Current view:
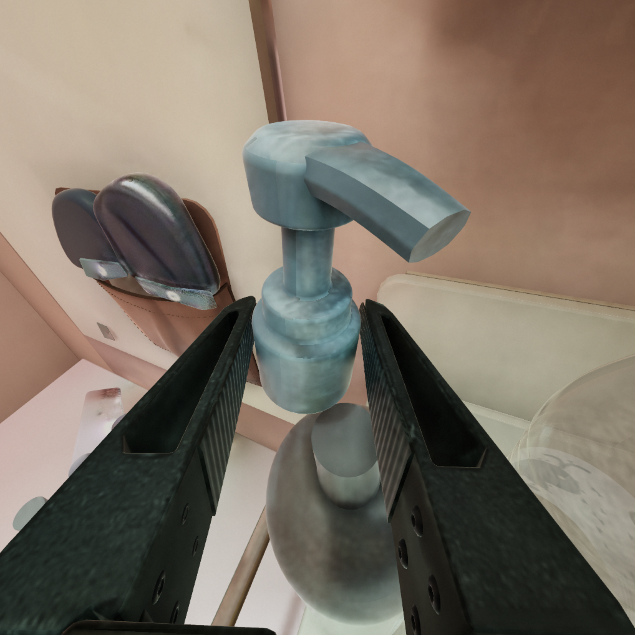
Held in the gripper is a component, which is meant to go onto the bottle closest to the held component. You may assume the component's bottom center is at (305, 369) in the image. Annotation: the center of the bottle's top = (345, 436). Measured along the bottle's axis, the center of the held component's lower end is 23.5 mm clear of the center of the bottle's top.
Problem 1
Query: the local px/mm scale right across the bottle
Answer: 2.9
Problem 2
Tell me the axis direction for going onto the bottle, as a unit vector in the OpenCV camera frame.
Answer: [0.10, 0.82, 0.56]
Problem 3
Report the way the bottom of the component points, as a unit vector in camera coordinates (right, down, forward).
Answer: [-0.02, 0.80, 0.59]
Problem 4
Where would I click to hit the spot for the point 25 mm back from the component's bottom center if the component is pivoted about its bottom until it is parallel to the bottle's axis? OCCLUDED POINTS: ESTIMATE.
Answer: (295, 313)
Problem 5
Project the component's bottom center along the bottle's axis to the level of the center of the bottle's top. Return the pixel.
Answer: (312, 407)
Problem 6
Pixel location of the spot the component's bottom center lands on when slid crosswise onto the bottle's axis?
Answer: (343, 397)
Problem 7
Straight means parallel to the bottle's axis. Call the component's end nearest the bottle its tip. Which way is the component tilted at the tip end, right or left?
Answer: Left
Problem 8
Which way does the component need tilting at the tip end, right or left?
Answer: Right
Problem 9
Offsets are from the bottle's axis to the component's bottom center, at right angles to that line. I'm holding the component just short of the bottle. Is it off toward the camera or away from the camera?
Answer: It's off away from the camera.
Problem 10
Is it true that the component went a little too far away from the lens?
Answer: Yes
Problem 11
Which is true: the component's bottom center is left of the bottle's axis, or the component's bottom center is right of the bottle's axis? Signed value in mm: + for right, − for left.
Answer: -10
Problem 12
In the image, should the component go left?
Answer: No
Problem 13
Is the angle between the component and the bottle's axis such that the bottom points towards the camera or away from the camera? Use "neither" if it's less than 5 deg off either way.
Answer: neither
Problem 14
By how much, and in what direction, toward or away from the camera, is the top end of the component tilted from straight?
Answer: 3° toward the camera
